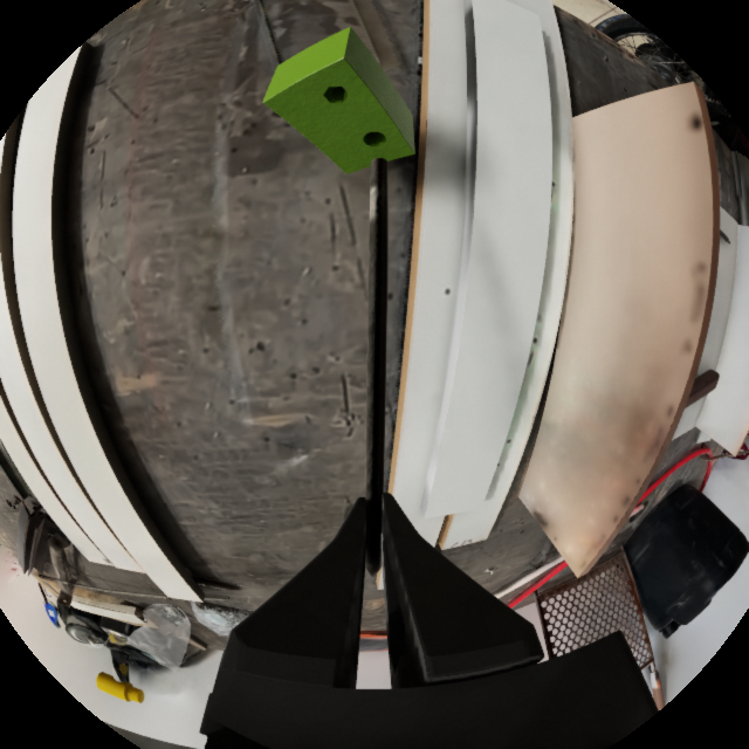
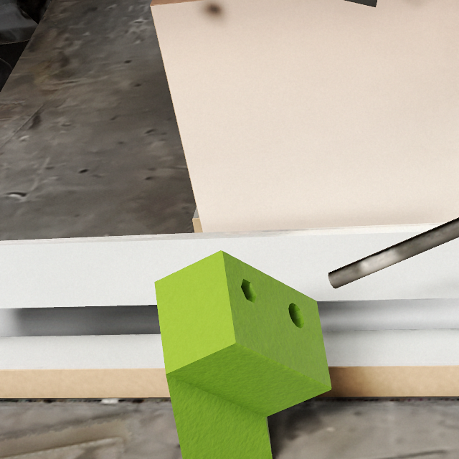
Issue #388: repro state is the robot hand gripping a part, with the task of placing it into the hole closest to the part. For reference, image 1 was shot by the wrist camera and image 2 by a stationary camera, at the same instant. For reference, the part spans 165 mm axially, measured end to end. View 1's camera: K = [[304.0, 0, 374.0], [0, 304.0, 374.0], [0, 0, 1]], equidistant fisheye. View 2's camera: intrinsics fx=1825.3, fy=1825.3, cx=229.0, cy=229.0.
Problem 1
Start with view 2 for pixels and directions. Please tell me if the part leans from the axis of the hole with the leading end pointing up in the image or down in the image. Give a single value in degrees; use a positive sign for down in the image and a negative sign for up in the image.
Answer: -1
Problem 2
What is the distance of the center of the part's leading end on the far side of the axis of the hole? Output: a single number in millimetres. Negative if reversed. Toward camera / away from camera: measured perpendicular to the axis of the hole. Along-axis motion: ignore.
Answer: -1.3
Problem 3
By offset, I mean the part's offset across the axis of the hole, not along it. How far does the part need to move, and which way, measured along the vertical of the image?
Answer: 6.5 mm toward the bottom
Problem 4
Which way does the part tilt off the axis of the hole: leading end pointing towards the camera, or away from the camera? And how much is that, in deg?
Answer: towards, 1°
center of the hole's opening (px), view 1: (374, 139)
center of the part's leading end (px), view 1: (379, 162)
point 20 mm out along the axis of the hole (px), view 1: (373, 170)
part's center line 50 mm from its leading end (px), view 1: (377, 273)
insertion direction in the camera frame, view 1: [0.02, -1.00, 0.03]
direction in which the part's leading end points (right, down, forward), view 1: [0.01, -1.00, -0.01]
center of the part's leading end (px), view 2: (332, 280)
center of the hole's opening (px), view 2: (296, 315)
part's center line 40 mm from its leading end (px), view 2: (423, 242)
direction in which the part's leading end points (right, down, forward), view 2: [-0.81, 0.37, 0.45]
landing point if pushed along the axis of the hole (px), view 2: (288, 300)
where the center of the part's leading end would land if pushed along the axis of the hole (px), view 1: (380, 130)
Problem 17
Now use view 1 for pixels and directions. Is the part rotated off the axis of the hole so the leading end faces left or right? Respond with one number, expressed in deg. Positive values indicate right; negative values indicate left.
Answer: 0
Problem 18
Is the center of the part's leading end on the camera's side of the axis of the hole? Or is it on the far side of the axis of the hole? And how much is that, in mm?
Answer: camera's side, 6.3 mm
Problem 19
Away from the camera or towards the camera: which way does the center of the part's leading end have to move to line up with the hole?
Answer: away
